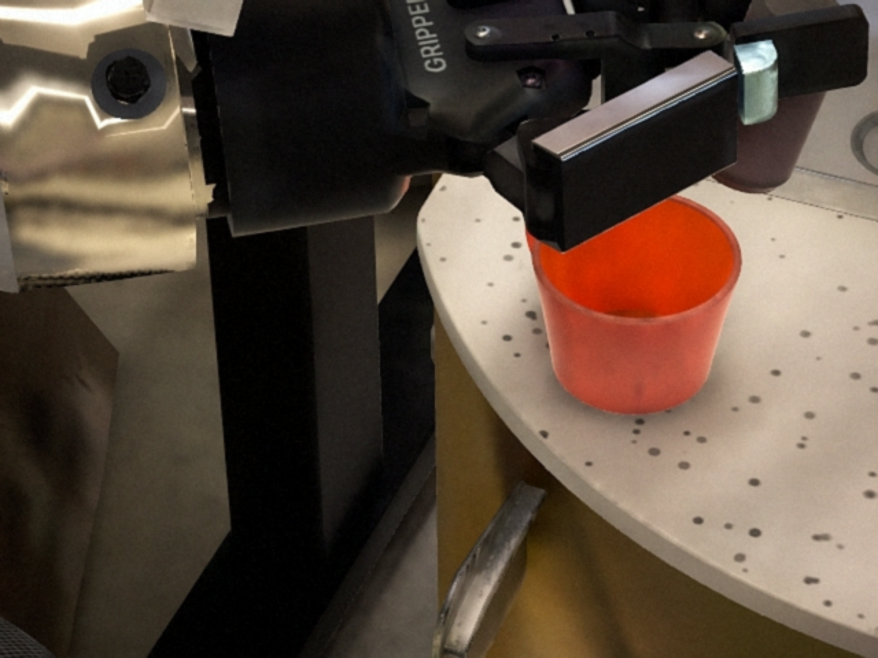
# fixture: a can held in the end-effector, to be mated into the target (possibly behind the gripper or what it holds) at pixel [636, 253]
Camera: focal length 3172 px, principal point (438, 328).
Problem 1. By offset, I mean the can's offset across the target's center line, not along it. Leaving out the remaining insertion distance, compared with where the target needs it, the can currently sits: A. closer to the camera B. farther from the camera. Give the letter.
B

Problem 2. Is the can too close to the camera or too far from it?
Too far

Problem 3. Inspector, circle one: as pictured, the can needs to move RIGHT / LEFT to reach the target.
Left

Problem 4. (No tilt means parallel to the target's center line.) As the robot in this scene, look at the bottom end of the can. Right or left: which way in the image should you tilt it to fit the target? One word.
right

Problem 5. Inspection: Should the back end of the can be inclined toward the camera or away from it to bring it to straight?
The back end should be inclined 4.2° toward the camera.

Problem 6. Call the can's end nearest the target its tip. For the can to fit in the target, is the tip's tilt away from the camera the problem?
No
